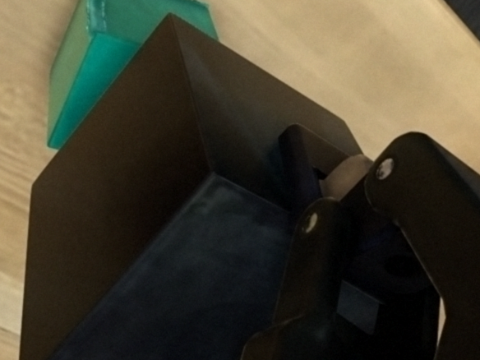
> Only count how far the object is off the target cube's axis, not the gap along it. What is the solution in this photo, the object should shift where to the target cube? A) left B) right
A

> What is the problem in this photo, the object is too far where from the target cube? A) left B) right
B

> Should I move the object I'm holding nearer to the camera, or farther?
I should move it nearer.

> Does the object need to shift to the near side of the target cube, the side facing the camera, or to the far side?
near

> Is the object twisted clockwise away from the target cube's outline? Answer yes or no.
Yes
